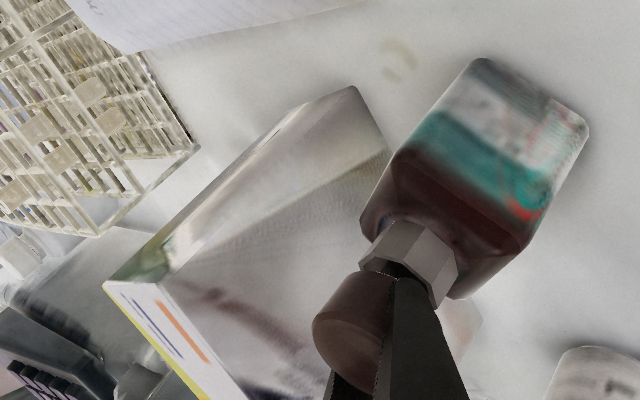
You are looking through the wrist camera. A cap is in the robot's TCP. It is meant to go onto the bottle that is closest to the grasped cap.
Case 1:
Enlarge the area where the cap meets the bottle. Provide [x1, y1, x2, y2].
[340, 210, 530, 400]
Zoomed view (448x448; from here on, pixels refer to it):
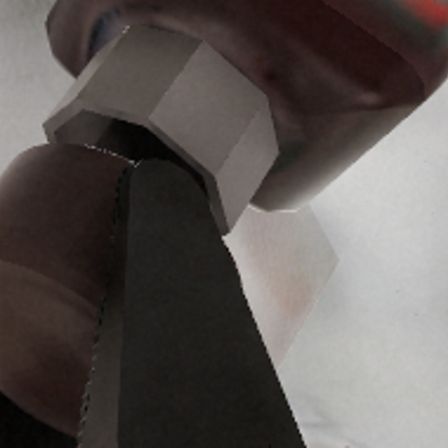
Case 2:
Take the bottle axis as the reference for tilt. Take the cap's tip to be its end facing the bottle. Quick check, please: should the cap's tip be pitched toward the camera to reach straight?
Yes
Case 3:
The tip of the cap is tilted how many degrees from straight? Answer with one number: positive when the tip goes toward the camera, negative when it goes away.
-6°
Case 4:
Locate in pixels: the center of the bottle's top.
(133, 176)
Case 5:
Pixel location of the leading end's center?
(119, 241)
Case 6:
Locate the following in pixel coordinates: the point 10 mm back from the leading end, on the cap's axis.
(72, 313)
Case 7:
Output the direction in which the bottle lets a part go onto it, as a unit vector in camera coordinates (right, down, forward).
[0.56, -0.63, 0.53]
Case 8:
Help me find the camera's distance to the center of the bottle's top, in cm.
14.2 cm
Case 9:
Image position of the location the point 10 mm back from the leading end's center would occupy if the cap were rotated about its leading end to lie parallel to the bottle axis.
(69, 317)
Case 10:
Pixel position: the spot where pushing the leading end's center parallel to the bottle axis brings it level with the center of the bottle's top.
(153, 192)
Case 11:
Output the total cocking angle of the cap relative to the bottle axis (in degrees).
6
